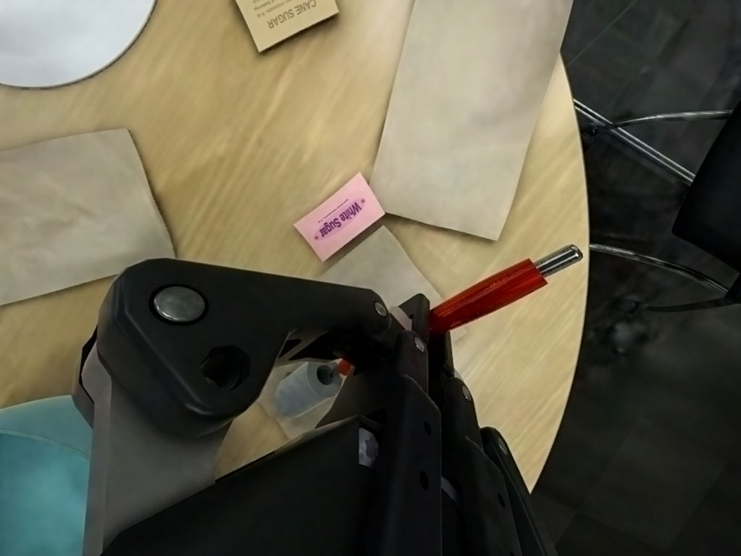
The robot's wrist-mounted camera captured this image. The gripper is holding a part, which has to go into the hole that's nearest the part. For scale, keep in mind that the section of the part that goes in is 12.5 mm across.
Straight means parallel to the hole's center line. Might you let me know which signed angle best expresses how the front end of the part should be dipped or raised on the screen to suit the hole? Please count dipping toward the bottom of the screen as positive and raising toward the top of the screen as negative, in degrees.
+4.3°
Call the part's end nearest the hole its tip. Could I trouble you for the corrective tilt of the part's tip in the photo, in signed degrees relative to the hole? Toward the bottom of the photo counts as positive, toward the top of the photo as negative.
+4.3°
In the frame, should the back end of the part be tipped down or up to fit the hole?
up
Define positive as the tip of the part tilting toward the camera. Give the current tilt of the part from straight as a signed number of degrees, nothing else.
-3.2
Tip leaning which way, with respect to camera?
Away from the camera.
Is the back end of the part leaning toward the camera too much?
Yes
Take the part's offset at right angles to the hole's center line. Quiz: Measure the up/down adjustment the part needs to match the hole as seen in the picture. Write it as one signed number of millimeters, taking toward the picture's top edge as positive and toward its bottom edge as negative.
+2.1 mm
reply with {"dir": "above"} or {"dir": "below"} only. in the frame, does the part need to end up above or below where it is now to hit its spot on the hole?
{"dir": "above"}
